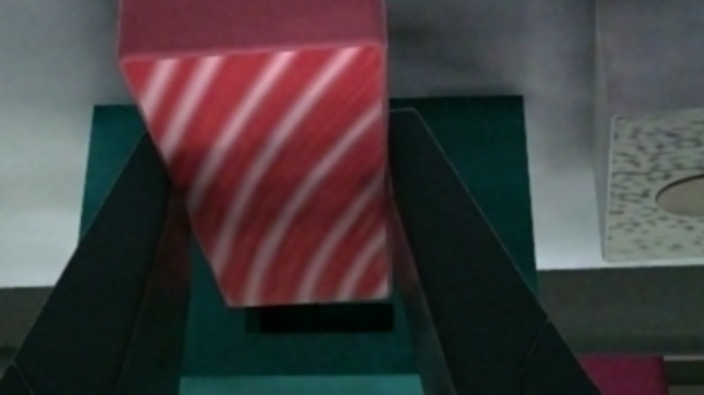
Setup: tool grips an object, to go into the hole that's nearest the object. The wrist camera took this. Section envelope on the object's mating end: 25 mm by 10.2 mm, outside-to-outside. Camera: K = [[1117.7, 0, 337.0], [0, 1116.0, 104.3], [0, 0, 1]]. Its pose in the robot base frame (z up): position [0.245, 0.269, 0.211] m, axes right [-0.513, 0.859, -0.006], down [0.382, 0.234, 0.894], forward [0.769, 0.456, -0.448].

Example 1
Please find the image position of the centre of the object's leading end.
[308, 272]
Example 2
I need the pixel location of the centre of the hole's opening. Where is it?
[319, 302]
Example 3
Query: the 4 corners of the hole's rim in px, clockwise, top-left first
[247, 273], [392, 270], [393, 331], [244, 333]
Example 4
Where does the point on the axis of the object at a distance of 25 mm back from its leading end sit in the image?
[294, 209]
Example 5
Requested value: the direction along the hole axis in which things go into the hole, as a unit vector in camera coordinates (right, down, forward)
[0.07, 0.45, 0.89]
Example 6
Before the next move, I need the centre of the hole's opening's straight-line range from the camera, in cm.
19.8 cm
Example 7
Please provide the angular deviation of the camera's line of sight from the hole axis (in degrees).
17
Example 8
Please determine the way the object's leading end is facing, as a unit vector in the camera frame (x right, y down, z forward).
[0.05, 0.47, 0.88]
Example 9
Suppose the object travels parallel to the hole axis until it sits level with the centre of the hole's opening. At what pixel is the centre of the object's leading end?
[321, 319]
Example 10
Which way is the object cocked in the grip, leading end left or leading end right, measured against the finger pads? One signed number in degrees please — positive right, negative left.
1
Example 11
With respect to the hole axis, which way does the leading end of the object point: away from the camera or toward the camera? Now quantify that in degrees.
1 degree toward
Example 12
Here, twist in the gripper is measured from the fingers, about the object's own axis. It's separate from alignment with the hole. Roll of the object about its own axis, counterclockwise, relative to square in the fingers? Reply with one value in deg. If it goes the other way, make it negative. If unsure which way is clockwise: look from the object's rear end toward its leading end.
-1
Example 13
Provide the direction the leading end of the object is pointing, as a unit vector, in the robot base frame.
[0.83, 0.55, 0.02]
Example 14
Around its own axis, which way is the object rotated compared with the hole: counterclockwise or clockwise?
Counterclockwise
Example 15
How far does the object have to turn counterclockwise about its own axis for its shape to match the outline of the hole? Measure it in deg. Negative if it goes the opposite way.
-3
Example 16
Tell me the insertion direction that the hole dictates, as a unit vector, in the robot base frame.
[0.82, 0.57, 0.00]
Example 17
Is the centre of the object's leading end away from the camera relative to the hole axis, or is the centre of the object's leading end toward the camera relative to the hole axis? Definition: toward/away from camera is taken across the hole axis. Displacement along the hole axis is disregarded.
Toward
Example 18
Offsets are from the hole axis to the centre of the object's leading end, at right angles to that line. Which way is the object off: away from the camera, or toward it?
toward
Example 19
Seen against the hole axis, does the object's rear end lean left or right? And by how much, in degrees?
1 degree right
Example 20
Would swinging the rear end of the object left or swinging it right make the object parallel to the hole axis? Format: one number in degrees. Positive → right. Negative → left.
-1
